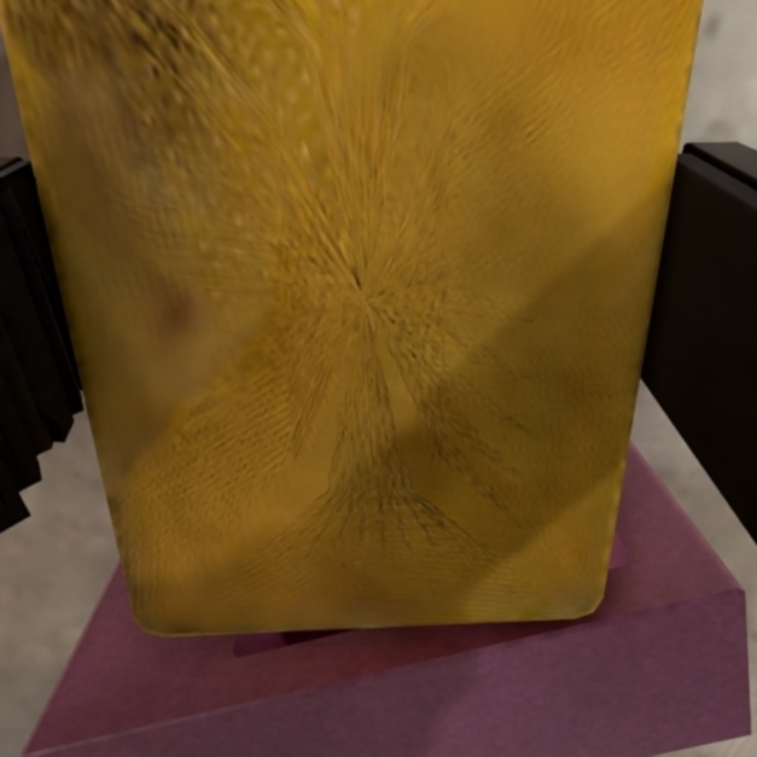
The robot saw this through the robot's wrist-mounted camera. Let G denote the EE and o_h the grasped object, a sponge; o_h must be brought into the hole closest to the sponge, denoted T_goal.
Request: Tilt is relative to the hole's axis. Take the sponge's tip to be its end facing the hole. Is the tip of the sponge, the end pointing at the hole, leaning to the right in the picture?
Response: No
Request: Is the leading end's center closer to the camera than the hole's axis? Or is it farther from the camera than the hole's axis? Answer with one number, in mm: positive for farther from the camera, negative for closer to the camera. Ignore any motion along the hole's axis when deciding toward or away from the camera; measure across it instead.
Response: -9.5
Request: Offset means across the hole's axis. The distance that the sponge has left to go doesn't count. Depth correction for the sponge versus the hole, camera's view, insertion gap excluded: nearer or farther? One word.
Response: farther
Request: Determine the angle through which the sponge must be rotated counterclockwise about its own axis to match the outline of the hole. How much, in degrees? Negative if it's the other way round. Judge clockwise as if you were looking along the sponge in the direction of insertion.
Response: -1
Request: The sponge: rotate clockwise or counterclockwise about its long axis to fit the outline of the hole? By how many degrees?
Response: clockwise, 1°
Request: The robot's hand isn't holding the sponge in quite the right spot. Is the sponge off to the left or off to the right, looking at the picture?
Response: It's off to the left.
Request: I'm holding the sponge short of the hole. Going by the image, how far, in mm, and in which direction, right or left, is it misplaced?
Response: 9.4 mm, left
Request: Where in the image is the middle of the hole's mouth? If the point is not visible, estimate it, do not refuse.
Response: (421, 566)
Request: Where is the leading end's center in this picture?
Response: (370, 581)
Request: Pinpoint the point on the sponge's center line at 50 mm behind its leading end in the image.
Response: (363, 297)
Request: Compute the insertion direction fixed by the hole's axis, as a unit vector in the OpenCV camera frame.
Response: [0.27, 0.87, 0.41]
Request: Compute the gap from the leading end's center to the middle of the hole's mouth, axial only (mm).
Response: 9.6 mm
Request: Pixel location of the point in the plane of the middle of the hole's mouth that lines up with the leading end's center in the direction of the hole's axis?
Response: (386, 621)
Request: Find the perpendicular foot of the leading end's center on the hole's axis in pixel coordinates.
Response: (408, 528)
